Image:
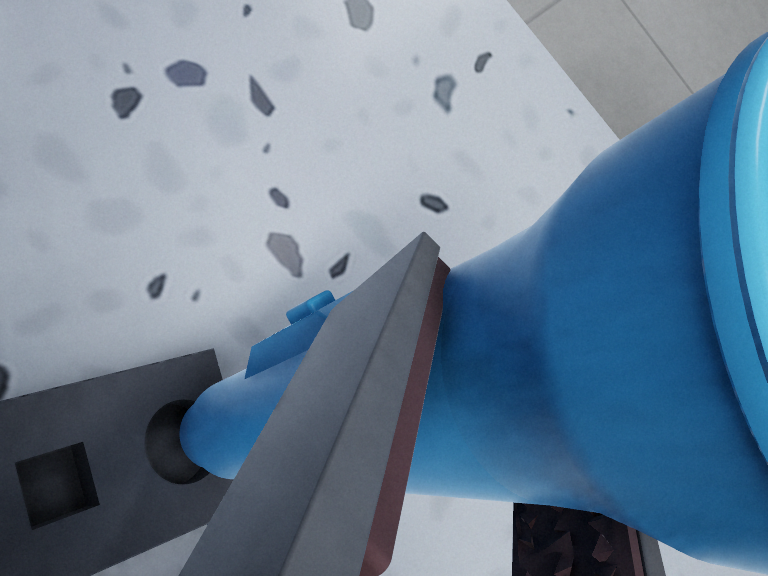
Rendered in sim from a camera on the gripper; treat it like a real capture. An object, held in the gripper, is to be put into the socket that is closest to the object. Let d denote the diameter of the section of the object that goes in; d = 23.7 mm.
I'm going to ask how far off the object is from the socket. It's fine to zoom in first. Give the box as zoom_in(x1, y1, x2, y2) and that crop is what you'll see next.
zoom_in(140, 280, 420, 560)
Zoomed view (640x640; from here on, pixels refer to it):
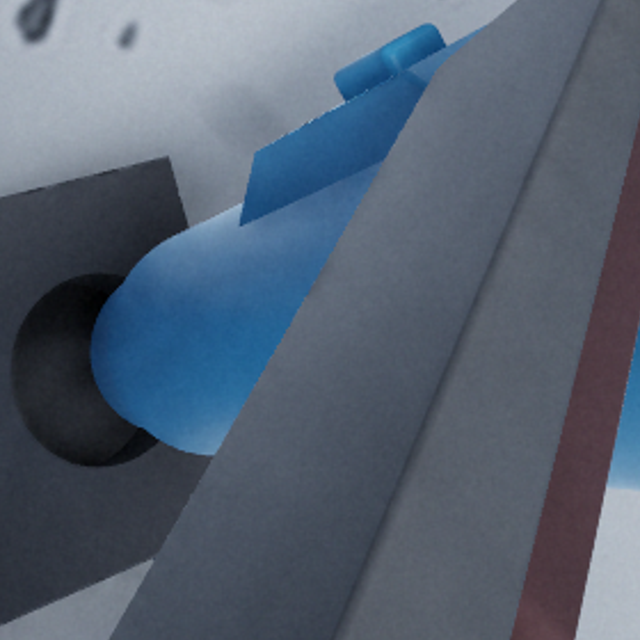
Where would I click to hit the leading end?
[169, 349]
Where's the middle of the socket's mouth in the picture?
[102, 368]
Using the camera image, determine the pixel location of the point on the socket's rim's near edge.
[11, 389]
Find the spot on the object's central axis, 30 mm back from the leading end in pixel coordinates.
[240, 334]
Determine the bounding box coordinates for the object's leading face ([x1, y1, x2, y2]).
[88, 267, 247, 432]
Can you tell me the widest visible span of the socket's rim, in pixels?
194 px
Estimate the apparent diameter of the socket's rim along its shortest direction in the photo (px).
177 px
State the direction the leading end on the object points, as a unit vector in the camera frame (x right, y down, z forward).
[-0.49, 0.23, 0.84]
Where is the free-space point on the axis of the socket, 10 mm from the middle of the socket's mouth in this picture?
[137, 360]
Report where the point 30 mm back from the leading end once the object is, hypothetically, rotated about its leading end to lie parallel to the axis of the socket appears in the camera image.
[284, 322]
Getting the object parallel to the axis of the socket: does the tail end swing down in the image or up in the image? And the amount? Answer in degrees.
0°
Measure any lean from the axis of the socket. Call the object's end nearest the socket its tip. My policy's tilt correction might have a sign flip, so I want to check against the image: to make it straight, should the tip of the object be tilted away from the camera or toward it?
The tip should be tilted toward the camera.
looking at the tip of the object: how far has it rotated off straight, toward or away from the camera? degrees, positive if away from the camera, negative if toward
+12°
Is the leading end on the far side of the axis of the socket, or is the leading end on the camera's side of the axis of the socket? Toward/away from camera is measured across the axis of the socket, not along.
far side
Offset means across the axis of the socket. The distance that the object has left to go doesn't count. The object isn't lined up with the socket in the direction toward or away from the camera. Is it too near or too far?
Too far
